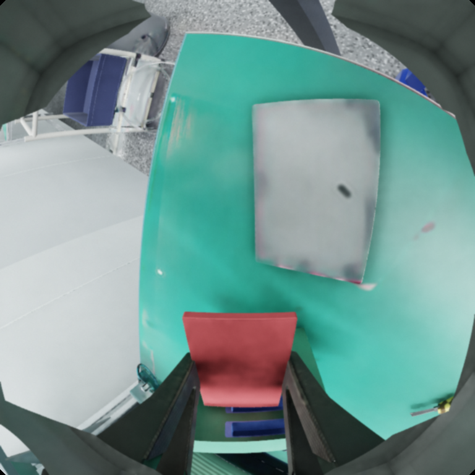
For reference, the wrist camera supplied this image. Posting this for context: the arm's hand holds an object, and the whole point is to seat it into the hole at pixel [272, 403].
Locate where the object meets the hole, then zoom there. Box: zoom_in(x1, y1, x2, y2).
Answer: zoom_in(120, 205, 390, 475)
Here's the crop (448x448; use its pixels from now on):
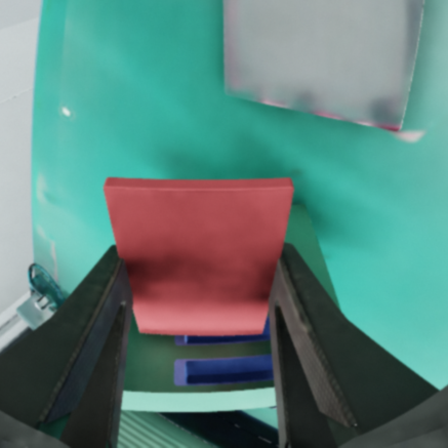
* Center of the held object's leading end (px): (200, 331)
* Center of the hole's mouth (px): (252, 329)
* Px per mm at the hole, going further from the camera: 2.5
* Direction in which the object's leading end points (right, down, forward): [0.02, 0.93, 0.37]
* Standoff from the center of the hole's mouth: 0.7 mm
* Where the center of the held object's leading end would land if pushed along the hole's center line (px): (200, 332)
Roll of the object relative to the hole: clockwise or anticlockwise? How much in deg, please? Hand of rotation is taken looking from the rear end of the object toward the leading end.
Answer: Clockwise, 3°
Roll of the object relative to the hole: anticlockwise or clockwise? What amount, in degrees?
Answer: Clockwise, 3°
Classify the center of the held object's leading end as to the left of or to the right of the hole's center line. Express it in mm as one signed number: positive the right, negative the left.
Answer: -16.8
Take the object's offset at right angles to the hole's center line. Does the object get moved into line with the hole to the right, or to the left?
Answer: right
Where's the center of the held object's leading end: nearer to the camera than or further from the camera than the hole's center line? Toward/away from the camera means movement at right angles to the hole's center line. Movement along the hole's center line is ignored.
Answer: Nearer
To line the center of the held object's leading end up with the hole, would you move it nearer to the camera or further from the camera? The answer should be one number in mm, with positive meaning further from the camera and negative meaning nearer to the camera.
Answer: 2.1
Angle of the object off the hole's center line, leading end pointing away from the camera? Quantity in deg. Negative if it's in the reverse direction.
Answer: 0
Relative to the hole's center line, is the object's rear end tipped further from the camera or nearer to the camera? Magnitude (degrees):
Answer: 0°
